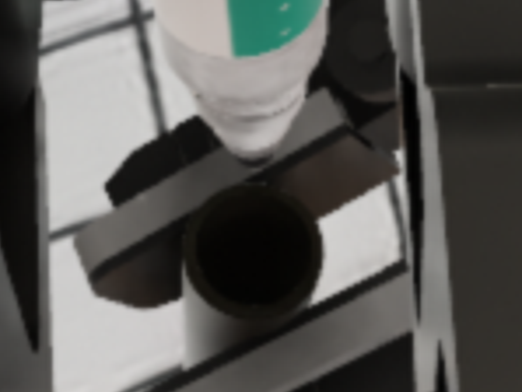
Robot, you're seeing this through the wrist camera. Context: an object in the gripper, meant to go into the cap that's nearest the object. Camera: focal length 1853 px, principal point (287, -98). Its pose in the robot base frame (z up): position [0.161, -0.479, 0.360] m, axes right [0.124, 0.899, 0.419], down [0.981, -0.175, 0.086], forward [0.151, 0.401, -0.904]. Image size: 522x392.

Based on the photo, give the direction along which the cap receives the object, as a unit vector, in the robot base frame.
[0.62, 0.19, -0.76]
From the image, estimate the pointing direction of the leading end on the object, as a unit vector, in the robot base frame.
[0.68, 0.26, -0.68]
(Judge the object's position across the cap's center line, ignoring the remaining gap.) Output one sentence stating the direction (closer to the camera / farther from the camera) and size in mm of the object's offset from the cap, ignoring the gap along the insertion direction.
The object is 4 mm farther from the camera.
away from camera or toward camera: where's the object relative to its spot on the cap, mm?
away from camera, 4 mm
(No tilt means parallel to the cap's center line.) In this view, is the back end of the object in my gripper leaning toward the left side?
Yes
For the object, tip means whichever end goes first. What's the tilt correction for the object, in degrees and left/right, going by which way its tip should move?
6° left
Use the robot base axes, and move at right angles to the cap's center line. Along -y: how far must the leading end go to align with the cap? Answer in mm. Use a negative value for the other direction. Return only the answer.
1
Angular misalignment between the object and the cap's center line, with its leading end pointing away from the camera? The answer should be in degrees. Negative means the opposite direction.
-3
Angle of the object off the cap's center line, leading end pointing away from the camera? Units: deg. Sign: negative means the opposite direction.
-3
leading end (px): (256, 164)
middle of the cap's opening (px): (253, 248)
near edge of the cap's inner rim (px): (245, 304)
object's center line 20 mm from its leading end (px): (247, 73)
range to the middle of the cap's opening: 21.1 cm
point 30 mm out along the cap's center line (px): (270, 141)
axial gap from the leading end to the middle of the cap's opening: 14 mm
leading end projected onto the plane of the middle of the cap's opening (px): (249, 211)
